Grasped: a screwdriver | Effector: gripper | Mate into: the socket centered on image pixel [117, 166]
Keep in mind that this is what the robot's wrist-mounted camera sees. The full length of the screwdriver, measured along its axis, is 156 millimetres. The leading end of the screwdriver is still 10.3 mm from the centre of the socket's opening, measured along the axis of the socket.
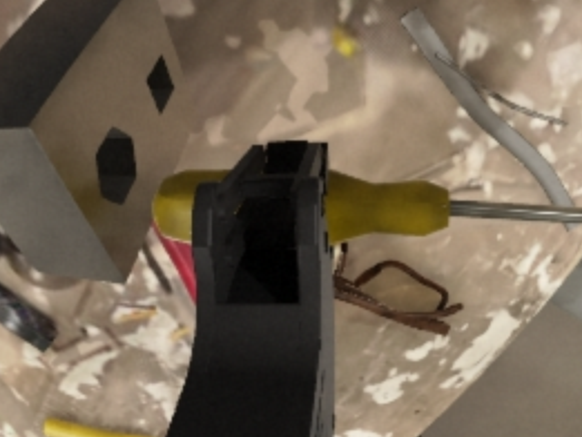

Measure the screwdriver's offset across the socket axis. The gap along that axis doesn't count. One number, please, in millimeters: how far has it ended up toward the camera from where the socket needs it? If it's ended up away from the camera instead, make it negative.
-12.4 mm

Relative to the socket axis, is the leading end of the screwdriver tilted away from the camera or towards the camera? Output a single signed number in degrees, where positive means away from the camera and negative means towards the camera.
-3

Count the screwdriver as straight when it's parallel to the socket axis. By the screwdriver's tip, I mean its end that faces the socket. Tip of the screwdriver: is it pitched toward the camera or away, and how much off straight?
Toward, 3°

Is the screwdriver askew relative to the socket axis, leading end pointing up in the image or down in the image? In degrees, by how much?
down, 2°

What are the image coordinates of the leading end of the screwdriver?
[158, 207]

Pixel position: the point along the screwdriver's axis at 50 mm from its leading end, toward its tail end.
[300, 209]

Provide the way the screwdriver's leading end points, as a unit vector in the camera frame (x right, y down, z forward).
[-0.94, 0.00, 0.35]

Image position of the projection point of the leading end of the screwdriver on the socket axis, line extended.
[144, 166]

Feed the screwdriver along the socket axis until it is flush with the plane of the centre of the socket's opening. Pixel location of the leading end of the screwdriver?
[133, 206]

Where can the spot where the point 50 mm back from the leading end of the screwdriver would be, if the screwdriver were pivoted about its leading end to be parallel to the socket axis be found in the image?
[298, 215]
